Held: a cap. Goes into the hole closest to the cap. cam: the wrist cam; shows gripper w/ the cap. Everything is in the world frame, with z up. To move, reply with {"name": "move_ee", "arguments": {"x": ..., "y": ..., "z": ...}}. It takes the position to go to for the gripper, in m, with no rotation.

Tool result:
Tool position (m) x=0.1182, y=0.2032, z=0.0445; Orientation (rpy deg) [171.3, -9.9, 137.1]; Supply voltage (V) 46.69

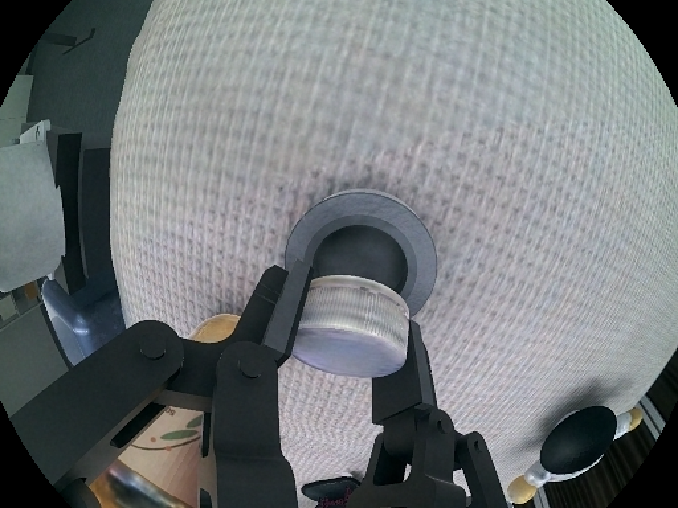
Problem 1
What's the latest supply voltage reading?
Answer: 46.69 V

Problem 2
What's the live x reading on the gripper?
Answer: 0.1182
